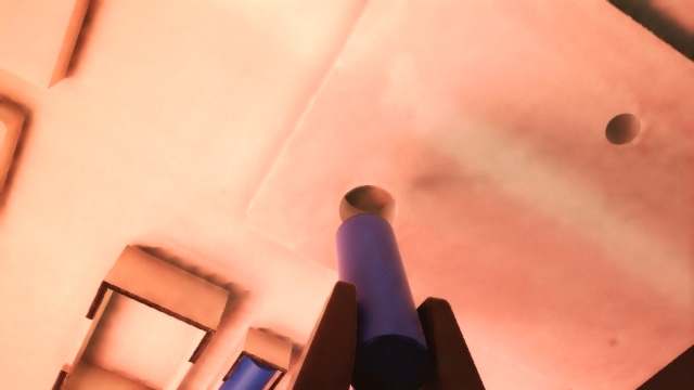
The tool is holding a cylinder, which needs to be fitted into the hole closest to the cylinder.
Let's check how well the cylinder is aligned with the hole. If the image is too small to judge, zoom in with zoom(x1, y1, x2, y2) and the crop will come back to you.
zoom(230, 80, 540, 390)
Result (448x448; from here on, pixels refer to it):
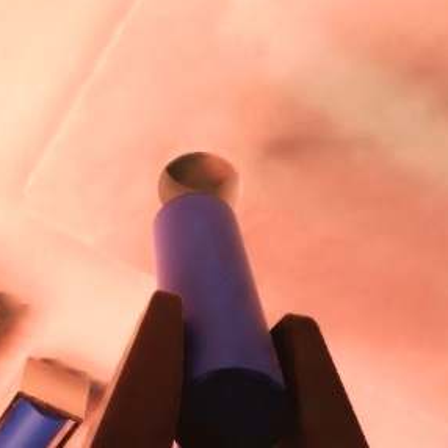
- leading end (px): (194, 229)
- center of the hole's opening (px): (200, 189)
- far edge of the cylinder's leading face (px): (194, 266)
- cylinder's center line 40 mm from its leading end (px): (221, 372)
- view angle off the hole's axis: 32°
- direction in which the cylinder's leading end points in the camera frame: [-0.06, -0.42, 0.91]
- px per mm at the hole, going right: 4.9
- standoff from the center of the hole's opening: 20 mm
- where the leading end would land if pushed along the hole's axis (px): (196, 174)
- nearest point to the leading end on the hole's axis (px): (198, 245)

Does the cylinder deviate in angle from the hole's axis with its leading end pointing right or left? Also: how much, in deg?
left, 6°

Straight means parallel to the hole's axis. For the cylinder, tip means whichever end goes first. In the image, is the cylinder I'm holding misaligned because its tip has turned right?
No

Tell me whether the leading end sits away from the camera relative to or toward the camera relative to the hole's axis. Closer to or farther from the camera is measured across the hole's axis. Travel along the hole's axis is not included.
toward

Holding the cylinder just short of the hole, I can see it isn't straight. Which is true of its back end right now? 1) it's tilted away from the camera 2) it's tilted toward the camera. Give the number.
2
